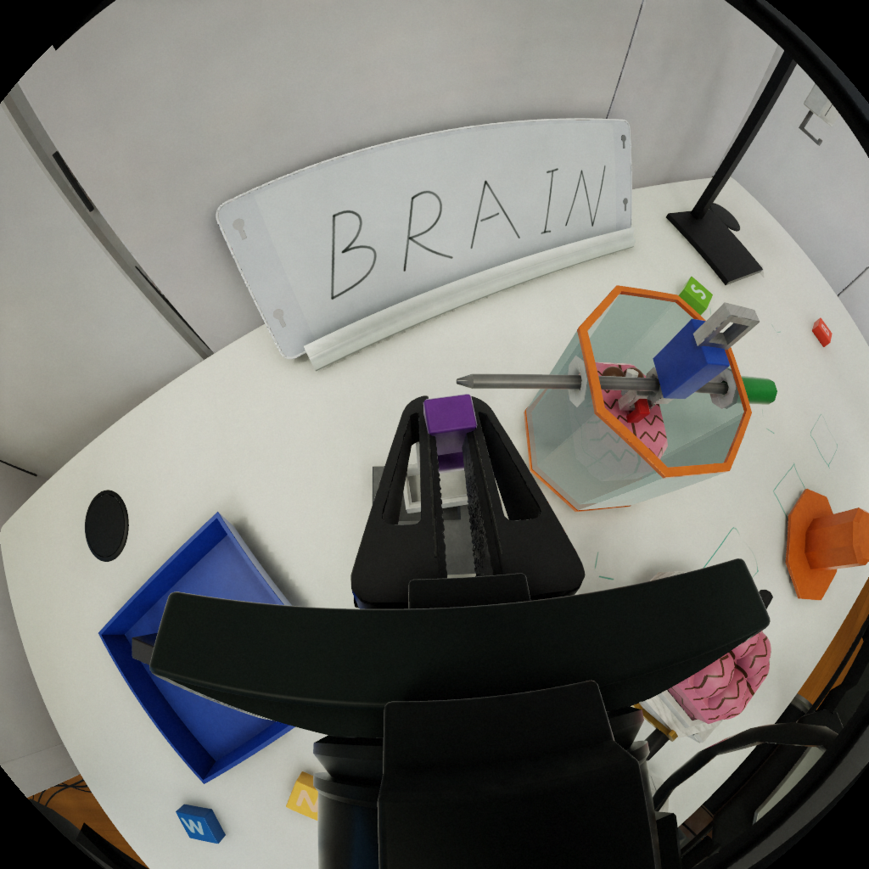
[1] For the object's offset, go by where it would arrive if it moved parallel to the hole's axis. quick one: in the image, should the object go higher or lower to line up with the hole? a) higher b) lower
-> b

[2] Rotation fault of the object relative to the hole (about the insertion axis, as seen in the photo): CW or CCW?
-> CCW

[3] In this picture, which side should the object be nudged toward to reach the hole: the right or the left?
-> It should be nudged toward the left.

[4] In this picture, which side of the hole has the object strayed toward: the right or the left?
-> It has strayed toward the right.

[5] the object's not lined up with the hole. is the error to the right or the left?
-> to the right

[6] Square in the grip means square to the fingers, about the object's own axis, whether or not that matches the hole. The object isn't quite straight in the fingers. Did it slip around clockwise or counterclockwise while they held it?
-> It slipped around counterclockwise, 7 degrees.
